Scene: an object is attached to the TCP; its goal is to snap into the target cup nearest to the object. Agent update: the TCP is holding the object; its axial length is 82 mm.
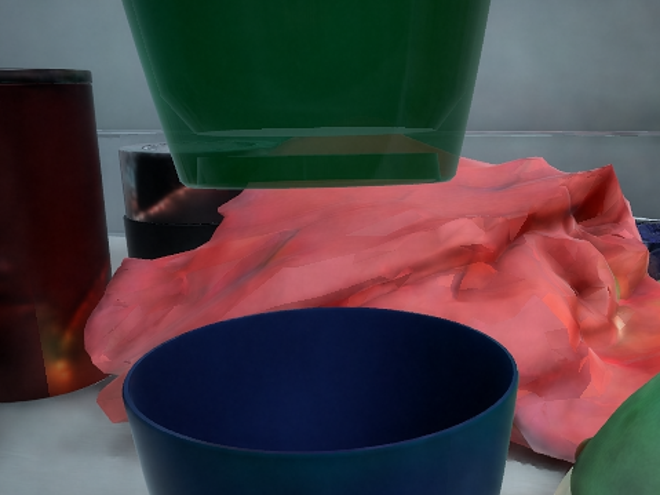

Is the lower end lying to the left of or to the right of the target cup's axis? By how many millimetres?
0.7 mm right

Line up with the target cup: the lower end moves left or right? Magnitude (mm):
0.7 mm left

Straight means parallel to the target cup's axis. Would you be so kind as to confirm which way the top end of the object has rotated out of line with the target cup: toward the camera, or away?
Away

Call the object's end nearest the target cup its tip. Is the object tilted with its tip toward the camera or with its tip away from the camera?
It's tilted 5° with its tip toward the camera.

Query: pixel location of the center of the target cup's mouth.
x=326, y=365

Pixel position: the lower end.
x=321, y=183

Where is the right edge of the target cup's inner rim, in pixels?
x=507, y=356

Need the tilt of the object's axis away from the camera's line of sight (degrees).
88

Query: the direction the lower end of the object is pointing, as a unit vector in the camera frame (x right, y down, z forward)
[0.02, 0.97, 0.23]

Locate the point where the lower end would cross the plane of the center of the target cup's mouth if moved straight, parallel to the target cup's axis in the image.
x=329, y=366

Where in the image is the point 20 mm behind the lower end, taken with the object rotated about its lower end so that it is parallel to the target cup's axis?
x=315, y=70
